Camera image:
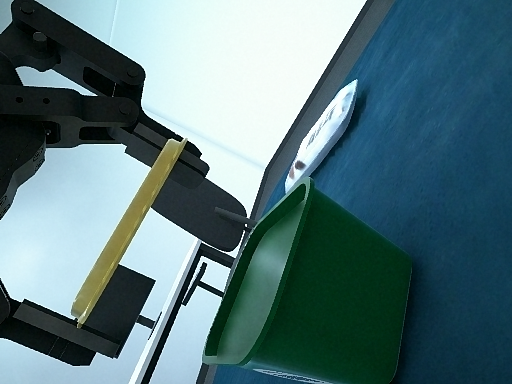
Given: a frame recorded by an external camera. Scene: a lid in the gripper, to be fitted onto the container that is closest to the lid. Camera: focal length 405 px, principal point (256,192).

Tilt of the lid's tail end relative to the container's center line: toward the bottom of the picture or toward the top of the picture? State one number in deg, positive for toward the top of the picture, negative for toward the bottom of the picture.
2.6

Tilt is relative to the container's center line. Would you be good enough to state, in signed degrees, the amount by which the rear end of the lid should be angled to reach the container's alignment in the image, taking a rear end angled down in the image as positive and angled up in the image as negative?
+2.6°

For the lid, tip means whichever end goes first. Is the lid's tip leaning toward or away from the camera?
It's leaning away from the camera.

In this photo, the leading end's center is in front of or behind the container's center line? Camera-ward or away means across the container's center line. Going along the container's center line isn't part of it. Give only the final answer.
behind

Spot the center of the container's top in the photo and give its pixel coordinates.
(250,274)

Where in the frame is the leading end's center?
(131,236)

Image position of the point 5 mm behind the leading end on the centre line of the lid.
(120,231)

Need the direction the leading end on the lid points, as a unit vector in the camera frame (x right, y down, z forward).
[0.84, 0.49, 0.23]

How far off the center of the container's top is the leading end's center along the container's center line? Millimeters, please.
51.6 mm

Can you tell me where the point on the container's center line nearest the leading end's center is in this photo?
(136,222)

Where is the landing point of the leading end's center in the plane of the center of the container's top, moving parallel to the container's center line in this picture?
(241,286)

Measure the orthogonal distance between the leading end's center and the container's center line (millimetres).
10.4 mm
